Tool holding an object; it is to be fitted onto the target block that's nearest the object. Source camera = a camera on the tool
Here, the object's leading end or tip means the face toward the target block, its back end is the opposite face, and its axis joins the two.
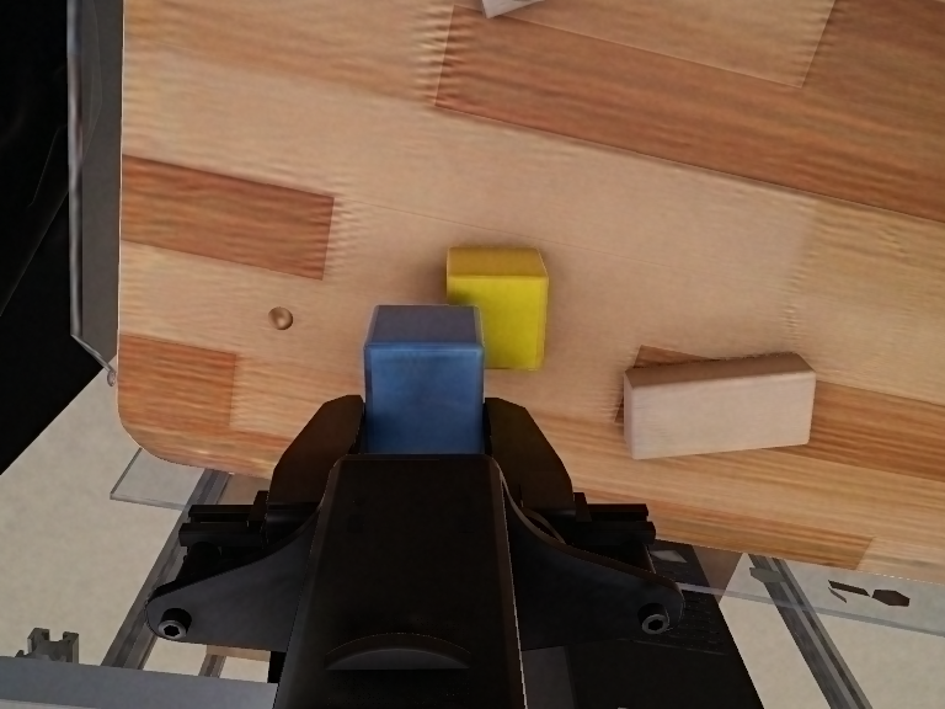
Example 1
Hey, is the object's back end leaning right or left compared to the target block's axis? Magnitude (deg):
right, 0.5 deg

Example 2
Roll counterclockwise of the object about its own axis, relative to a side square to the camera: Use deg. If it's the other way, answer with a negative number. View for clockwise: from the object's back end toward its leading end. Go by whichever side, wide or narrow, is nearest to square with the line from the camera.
2.6

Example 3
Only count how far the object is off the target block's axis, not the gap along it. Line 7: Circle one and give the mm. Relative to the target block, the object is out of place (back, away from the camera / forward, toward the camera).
Back, away from the camera, 18.1 mm

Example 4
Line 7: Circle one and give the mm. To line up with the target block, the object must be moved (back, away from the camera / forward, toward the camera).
Forward, toward the camera, 18.1 mm

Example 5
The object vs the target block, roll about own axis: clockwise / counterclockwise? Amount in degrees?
counterclockwise, 0.2 deg

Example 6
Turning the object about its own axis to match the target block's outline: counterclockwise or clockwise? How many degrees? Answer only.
clockwise, 0.2 deg

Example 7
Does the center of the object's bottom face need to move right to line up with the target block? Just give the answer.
yes
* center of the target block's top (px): [496, 325]
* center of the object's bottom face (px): [427, 400]
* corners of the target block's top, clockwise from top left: [447, 275], [549, 276], [542, 372], [446, 371]
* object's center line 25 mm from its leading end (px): [424, 446]
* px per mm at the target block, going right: 3.4
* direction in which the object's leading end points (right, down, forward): [-0.03, -0.42, 0.91]
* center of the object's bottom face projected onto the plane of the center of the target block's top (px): [428, 381]
